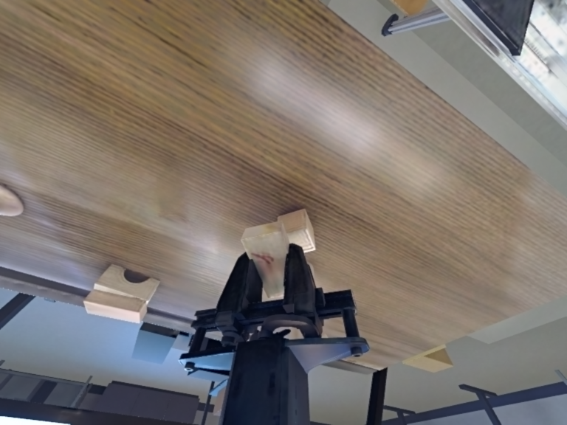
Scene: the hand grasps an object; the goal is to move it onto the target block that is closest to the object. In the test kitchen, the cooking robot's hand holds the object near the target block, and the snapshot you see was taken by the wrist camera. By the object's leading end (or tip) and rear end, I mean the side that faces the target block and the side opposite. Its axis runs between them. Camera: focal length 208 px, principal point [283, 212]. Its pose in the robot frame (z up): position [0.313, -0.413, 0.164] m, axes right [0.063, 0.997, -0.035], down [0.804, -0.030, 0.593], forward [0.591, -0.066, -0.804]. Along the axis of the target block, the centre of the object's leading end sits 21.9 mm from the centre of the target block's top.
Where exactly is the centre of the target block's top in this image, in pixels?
[296, 243]
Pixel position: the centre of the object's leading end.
[275, 255]
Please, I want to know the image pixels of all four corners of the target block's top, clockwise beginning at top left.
[275, 236], [306, 227], [316, 250], [287, 257]
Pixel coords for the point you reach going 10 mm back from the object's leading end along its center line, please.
[274, 263]
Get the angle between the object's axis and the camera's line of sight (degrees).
40
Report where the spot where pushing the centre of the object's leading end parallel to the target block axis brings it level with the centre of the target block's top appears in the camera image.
[277, 236]
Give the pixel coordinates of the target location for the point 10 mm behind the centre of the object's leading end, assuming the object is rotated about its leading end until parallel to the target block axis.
[274, 265]
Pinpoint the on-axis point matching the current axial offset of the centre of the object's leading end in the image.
[296, 262]
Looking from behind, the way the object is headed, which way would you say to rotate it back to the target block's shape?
Counterclockwise.
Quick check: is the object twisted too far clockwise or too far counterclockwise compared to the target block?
clockwise
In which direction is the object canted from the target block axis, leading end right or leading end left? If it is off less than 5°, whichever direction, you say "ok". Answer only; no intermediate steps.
ok
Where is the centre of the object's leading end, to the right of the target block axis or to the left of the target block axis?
Left
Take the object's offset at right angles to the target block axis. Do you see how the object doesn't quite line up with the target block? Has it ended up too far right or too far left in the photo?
It's ended up too far left.
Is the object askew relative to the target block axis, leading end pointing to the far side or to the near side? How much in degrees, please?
8° to the far side
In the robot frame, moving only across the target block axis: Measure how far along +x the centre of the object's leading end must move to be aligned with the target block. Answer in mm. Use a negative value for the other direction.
9.4
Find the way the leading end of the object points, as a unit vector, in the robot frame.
[0.14, 0.03, -0.99]
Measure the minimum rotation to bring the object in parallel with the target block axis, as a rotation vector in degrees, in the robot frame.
[-2, 8, 0]
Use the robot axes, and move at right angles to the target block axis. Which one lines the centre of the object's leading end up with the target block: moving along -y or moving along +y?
+y
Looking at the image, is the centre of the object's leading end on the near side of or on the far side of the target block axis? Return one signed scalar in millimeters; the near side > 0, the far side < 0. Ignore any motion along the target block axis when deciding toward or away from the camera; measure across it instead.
8.1
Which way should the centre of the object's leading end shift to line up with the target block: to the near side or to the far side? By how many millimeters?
8.1 mm to the far side
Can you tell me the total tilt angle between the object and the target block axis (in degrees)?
8
